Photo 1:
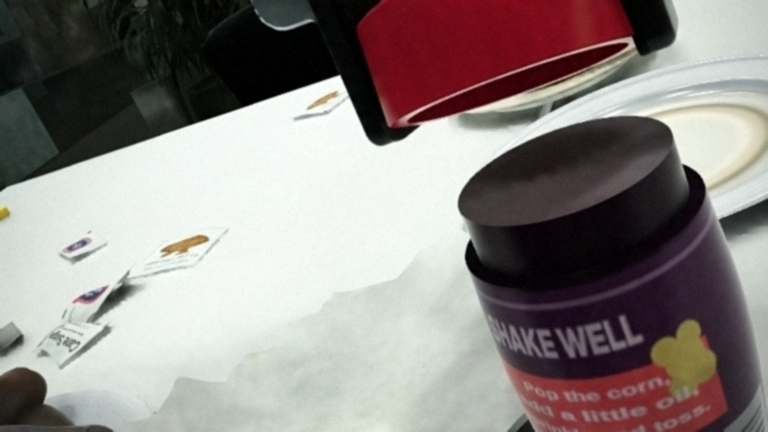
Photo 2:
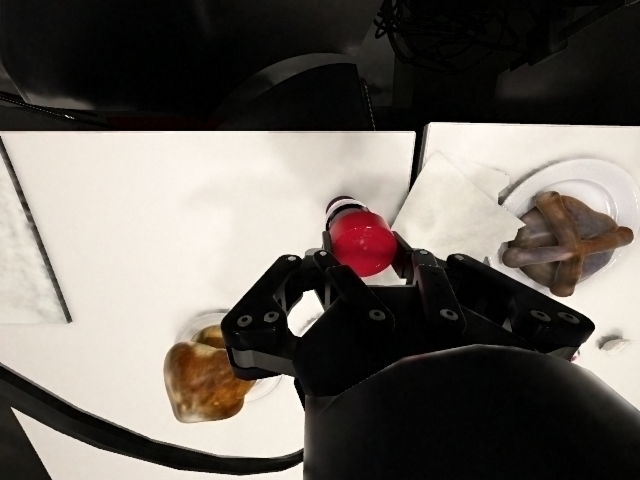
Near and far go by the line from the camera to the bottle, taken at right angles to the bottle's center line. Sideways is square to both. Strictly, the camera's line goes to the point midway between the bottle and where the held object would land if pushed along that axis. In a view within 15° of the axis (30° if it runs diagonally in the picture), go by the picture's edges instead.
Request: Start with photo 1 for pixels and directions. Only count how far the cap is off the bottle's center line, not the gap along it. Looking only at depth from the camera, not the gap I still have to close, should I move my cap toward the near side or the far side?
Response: Toward the near side.

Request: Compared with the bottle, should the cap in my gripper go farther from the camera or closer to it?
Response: It should go closer to the camera.

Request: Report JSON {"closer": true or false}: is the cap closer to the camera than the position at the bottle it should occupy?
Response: {"closer": false}

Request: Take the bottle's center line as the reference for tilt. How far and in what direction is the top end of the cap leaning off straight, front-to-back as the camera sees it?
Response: 21° away from the camera

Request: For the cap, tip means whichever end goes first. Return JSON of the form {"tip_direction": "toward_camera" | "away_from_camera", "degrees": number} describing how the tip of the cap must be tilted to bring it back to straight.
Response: {"tip_direction": "away_from_camera", "degrees": 21}

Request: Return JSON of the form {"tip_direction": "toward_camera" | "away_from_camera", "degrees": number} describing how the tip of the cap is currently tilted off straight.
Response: {"tip_direction": "toward_camera", "degrees": 21}

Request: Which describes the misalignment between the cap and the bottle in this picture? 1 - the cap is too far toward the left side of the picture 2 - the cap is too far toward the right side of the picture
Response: 1
